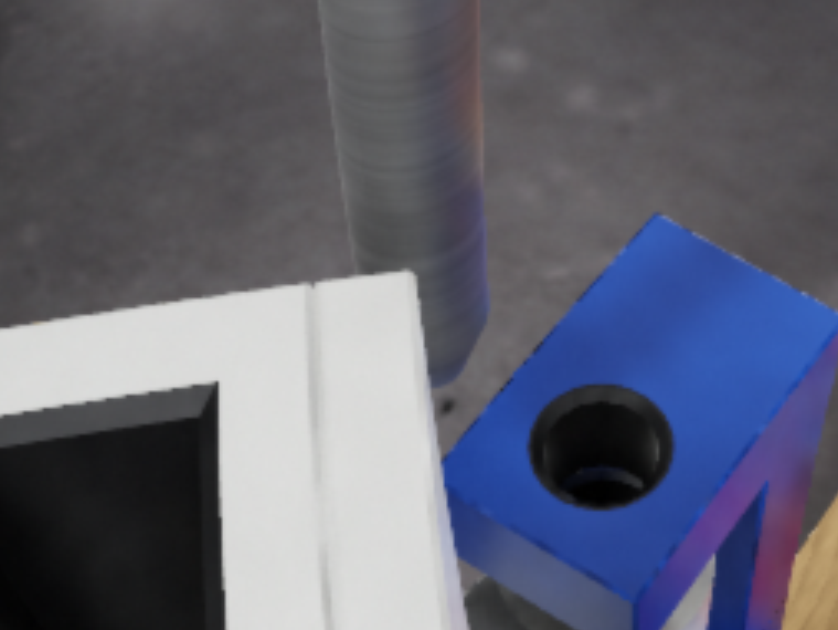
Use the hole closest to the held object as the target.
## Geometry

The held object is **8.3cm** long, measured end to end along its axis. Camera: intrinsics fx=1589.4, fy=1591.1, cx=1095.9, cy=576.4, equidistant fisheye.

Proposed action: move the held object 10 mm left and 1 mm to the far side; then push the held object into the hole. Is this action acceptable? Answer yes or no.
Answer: No. That move goes the wrong way. Move the held object 10 mm right and 1 mm to the far side. Then slide it straight in.

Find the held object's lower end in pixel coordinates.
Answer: (431, 360)

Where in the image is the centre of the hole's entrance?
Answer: (600, 446)

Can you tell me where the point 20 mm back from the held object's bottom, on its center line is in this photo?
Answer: (407, 118)

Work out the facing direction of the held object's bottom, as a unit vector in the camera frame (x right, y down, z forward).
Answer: [-0.28, 0.44, 0.85]

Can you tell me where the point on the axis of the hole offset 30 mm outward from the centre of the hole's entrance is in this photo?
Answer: (609, 116)

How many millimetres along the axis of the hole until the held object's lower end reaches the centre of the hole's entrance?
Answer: 12 mm

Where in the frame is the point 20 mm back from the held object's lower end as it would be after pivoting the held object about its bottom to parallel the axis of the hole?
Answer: (402, 114)

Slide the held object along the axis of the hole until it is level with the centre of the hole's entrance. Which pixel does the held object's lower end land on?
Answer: (447, 467)

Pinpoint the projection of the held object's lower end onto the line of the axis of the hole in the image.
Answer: (602, 338)
